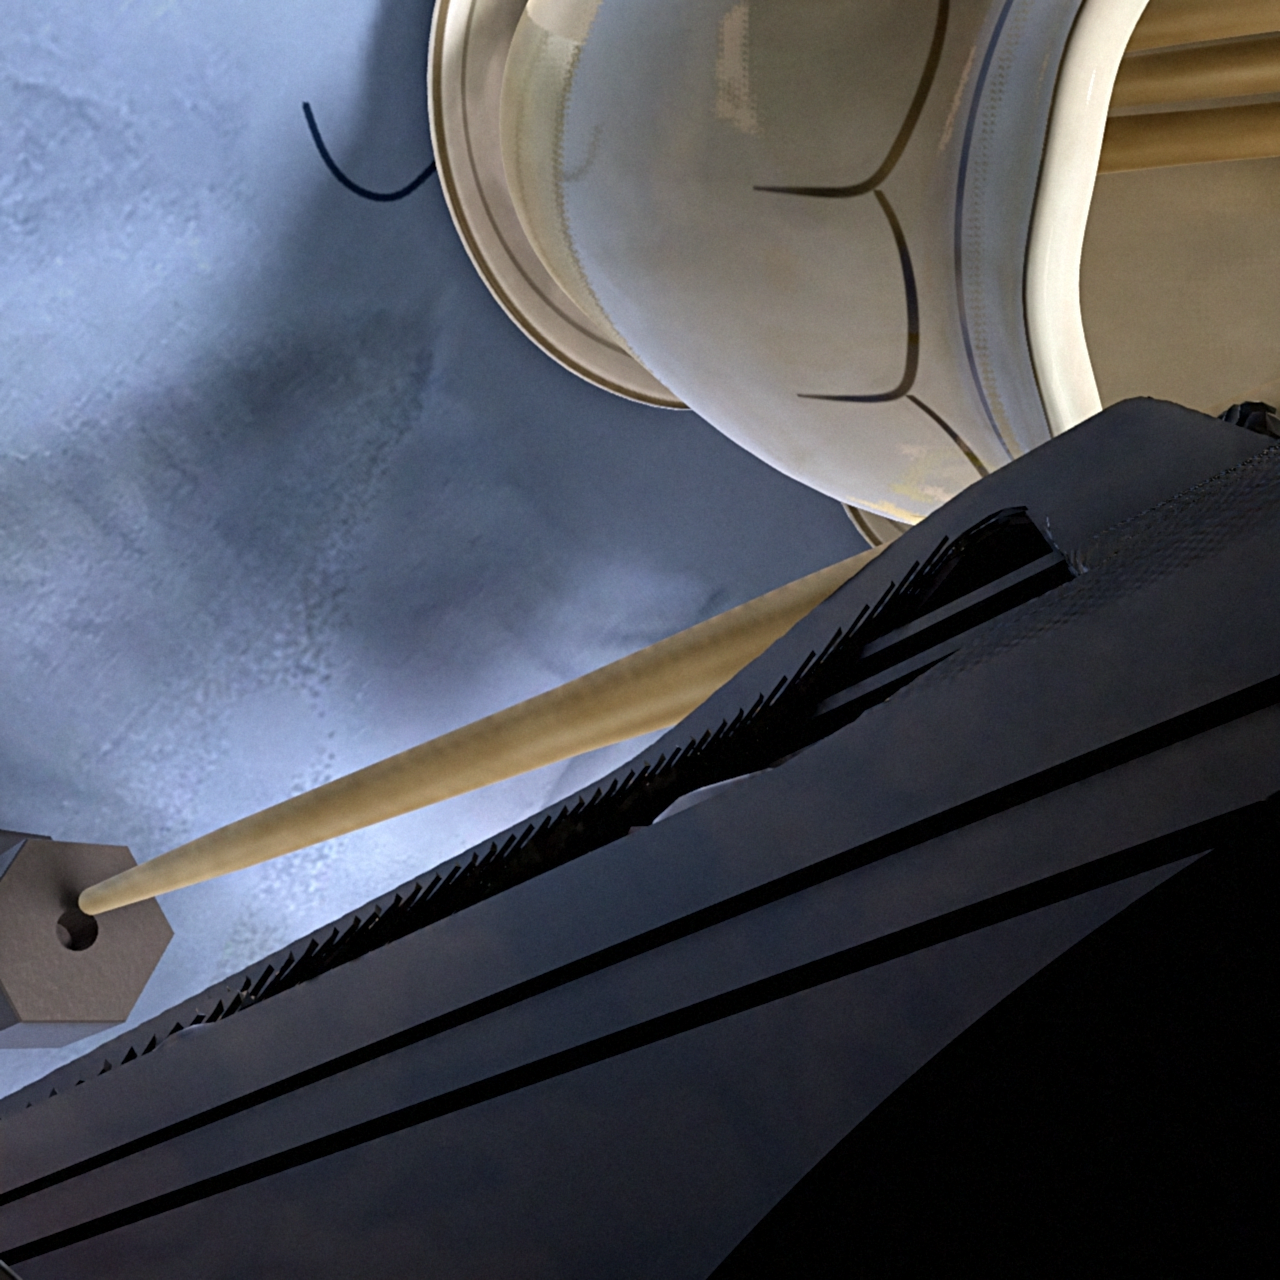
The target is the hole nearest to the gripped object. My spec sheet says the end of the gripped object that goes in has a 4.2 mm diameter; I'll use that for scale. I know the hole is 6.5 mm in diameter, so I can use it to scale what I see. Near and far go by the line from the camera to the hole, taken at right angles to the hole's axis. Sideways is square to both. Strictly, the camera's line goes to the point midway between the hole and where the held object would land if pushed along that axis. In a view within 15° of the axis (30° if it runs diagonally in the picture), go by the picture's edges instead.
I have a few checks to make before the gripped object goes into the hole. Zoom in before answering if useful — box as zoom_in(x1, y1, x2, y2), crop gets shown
zoom_in(0, 850, 150, 1000)
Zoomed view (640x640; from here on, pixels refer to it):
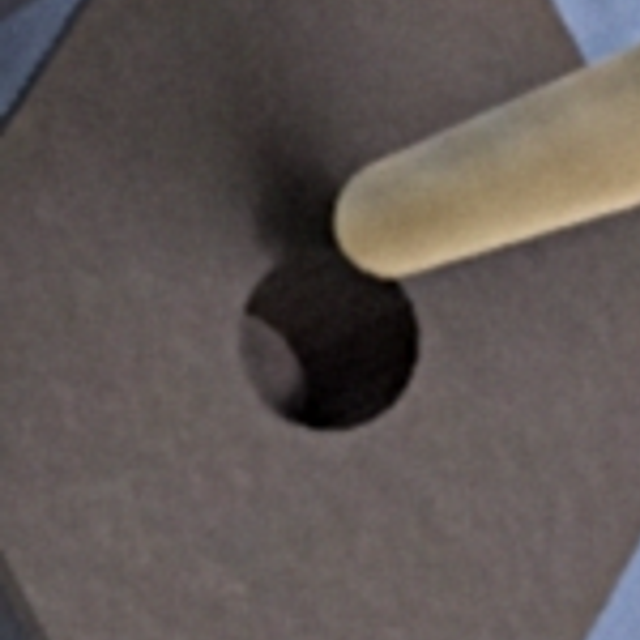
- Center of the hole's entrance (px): [330, 339]
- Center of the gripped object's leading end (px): [377, 224]
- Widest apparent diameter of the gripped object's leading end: 115 px
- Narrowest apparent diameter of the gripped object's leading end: 112 px
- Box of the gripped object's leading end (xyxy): [320, 167, 433, 281]
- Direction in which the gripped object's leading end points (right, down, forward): [-0.63, 0.26, 0.73]
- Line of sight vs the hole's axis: 25°
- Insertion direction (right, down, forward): [-0.65, 0.34, 0.68]
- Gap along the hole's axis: 5.6 mm
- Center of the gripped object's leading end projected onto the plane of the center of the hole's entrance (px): [312, 259]
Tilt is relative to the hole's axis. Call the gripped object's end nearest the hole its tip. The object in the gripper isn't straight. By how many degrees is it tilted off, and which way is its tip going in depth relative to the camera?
5°, tip away from the camera
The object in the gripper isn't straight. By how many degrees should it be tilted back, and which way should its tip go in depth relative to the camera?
5°, tip toward the camera
